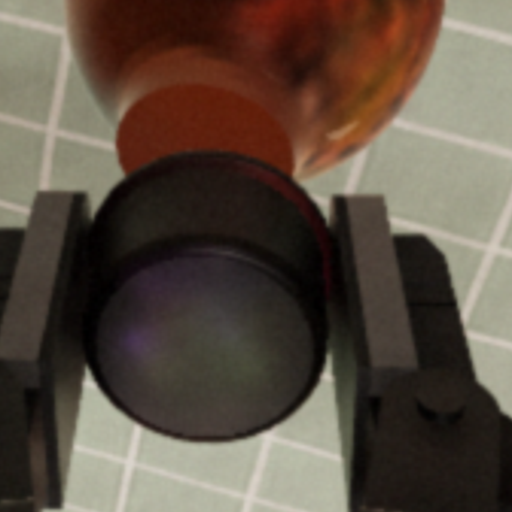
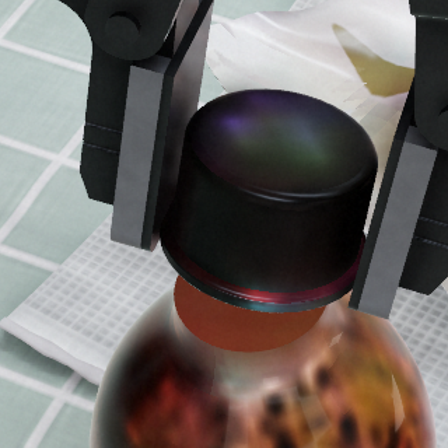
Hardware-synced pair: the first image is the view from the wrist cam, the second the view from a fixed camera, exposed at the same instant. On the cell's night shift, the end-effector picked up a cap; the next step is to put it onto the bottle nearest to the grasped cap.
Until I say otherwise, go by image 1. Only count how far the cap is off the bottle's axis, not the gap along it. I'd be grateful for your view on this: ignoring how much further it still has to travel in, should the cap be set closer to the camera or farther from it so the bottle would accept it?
closer
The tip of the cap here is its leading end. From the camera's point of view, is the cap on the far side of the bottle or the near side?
The far side
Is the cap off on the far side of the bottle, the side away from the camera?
Yes
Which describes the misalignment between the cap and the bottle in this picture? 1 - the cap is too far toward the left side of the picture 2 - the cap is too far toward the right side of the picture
2
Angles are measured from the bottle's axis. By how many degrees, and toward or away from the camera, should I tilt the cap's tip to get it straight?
14 degrees, toward the camera.
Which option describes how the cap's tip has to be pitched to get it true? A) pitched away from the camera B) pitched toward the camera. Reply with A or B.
B
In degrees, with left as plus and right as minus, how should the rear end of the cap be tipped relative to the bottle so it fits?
+5°
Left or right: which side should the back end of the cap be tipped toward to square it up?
Left
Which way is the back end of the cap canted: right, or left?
It's canted right.
